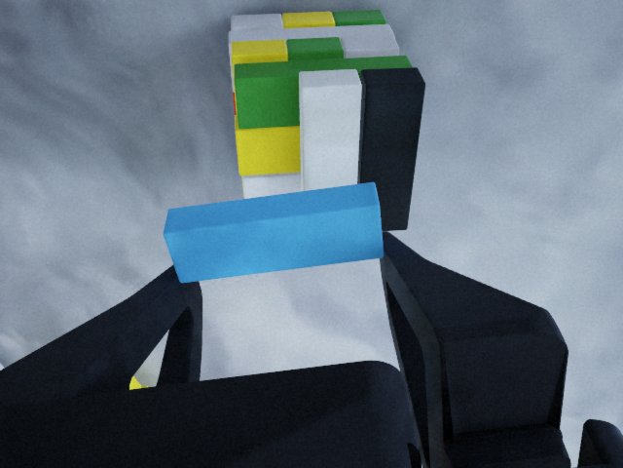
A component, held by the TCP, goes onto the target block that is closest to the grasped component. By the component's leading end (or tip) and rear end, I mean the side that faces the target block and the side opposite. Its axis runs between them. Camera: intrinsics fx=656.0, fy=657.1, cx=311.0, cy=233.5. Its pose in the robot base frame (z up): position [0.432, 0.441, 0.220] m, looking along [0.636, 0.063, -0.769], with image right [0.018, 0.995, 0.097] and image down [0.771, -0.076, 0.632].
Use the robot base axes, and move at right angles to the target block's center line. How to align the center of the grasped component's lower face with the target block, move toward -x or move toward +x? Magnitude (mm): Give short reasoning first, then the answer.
Move to the right ≈ -0.3 mm, along [-0.02, 1.00, 0.00]
Move further from the camera ≈ 4.5 mm, along [1.00, 0.02, 0.00]
x: -0.3 × -0.02 + 4.5 × 1.0 = 4.5 mm
So: +x, 4.5 mm

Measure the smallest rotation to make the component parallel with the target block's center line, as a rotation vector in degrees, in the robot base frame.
[-3, 1, 0]

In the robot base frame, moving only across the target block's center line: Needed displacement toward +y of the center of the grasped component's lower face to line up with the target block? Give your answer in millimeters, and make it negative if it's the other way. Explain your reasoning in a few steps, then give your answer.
Move to the right ≈ -0.3 mm, along [-0.02, 1.00, 0.00]
Move further from the camera ≈ 4.5 mm, along [1.00, 0.02, 0.00]
y: -0.3 × 1.0 + 4.5 × 0.02 = -0.2 mm
So: -0.2

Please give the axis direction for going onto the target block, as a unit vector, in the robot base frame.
[0.00, 0.00, -1.00]

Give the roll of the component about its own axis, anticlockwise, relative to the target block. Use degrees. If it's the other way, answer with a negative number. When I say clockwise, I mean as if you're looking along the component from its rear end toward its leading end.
+6

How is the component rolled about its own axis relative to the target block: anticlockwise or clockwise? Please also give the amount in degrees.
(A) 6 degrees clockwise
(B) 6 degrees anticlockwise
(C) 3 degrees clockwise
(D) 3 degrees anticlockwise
B

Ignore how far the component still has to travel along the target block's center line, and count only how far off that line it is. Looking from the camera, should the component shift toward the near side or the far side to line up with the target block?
Far side

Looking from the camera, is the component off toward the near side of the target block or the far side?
Near side
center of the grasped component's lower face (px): [275, 220]
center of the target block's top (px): [268, 152]
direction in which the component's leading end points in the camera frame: [-0.04, -0.62, 0.78]
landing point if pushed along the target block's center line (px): [268, 139]
